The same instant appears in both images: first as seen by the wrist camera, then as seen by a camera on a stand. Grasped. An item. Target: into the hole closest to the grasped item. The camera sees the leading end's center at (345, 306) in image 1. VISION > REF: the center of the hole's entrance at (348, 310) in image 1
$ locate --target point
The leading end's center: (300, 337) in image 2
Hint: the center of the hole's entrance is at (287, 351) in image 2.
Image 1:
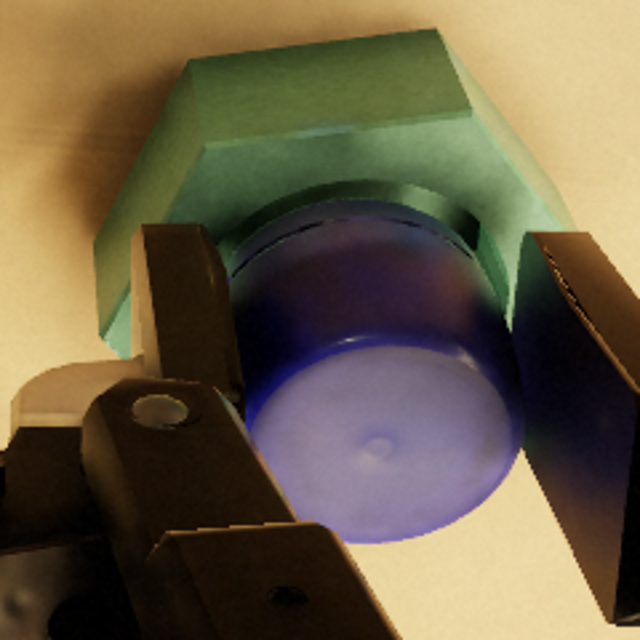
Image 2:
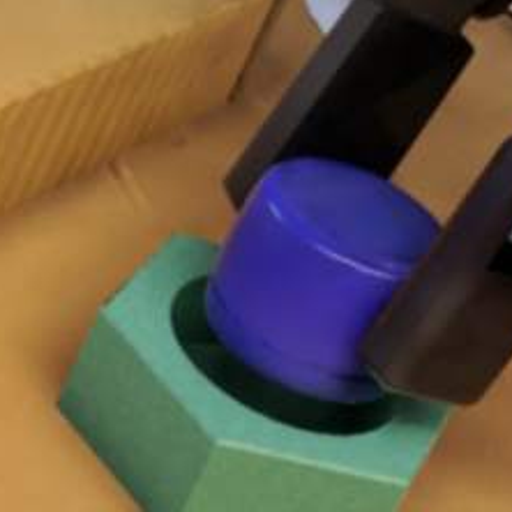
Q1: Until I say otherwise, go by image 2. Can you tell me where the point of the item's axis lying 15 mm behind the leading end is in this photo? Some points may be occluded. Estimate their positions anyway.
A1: (343, 251)

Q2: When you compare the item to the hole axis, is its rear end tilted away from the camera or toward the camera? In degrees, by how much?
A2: Away, 1.3°

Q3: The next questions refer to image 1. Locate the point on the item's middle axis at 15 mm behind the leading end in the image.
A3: (367, 400)

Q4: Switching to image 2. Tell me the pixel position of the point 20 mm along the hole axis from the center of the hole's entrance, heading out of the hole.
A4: (344, 238)

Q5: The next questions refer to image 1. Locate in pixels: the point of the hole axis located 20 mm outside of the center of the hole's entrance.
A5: (383, 438)

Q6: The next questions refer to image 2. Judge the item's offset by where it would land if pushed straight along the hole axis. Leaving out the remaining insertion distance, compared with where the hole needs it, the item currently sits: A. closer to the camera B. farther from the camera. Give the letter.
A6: B

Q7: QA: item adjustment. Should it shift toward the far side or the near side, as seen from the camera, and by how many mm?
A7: Near side, 2.1 mm

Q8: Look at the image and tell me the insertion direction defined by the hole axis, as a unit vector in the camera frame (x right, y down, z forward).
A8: [-0.42, 0.80, 0.43]

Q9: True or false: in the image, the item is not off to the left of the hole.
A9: True

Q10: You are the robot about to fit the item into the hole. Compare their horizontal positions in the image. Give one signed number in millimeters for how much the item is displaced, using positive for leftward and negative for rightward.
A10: -0.8 mm

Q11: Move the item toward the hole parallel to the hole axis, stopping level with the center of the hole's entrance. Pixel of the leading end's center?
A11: (295, 347)

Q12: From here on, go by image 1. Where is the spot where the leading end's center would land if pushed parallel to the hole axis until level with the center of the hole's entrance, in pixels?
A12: (342, 296)
